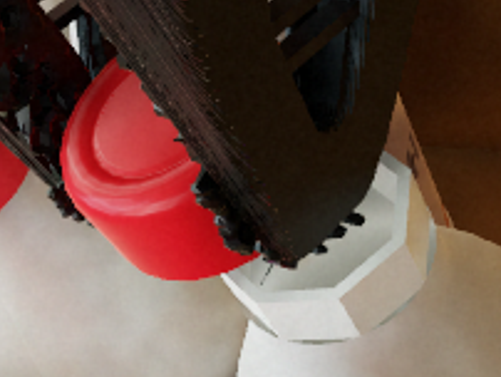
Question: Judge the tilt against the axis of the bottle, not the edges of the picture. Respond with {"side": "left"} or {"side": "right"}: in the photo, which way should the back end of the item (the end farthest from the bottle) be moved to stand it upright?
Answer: {"side": "right"}
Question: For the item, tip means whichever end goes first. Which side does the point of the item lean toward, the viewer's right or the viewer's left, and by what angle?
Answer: The viewer's right, 5°
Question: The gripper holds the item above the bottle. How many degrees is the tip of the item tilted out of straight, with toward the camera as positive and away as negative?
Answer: +8°
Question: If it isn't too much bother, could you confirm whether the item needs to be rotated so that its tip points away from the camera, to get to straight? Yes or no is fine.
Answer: Yes
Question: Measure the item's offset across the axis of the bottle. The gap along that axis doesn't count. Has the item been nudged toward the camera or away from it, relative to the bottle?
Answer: Away from it
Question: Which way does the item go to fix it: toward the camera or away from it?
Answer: Toward the camera, 9.5 mm.
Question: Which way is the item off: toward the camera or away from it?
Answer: Away from the camera, 9.5 mm.
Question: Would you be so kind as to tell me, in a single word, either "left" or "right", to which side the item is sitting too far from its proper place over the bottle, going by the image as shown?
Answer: left
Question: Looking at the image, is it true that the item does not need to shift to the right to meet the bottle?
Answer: No
